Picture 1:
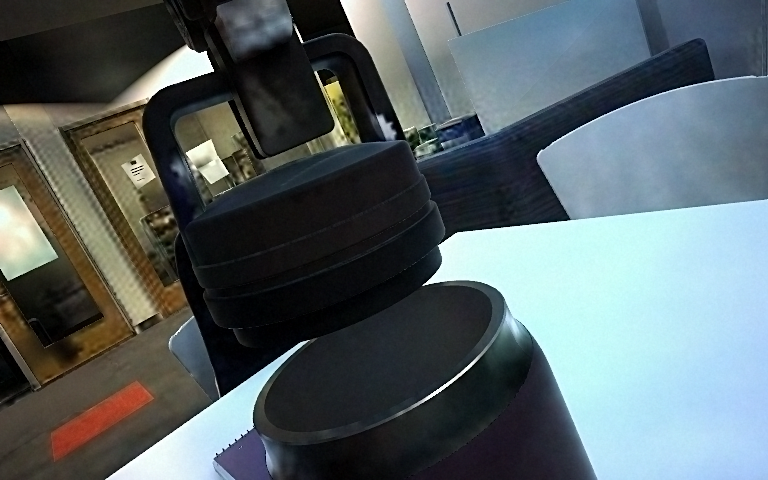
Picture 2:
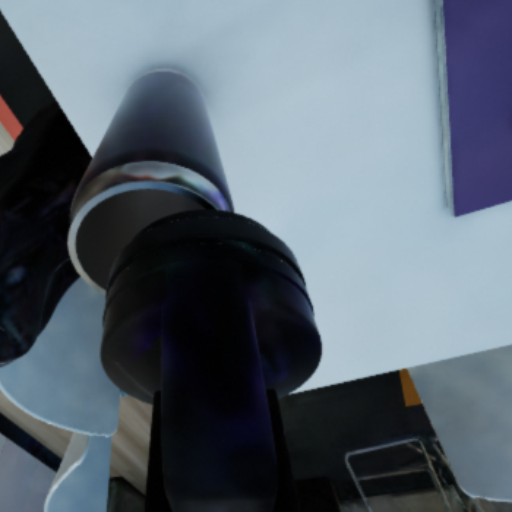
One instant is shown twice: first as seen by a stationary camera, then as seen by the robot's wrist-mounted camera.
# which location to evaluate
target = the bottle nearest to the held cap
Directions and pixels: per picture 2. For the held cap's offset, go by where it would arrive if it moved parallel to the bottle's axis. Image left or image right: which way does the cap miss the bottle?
Image right
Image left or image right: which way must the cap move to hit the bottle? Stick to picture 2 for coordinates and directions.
Image left
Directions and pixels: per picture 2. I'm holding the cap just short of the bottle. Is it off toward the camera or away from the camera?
It's off toward the camera.
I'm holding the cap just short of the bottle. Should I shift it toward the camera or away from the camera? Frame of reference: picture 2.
I should shift it away from the camera.
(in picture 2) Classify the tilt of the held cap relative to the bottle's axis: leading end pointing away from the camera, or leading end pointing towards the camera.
Towards
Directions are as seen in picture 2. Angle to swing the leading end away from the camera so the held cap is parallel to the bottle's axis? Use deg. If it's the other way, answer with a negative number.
4
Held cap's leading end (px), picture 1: [339, 291]
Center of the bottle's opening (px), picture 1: [376, 347]
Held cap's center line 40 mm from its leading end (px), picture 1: [292, 174]
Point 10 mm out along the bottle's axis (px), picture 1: [361, 317]
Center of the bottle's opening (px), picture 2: [150, 251]
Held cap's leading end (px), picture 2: [202, 271]
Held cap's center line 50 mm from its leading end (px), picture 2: [213, 408]
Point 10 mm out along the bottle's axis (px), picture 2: [148, 267]
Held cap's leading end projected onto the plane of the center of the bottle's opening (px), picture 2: [200, 249]
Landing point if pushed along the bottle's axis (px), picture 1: [357, 326]
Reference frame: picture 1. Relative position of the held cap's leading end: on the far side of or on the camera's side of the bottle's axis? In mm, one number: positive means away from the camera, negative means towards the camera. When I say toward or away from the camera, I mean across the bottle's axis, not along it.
23.4
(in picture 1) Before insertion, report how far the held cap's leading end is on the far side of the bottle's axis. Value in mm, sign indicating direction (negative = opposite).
23.4
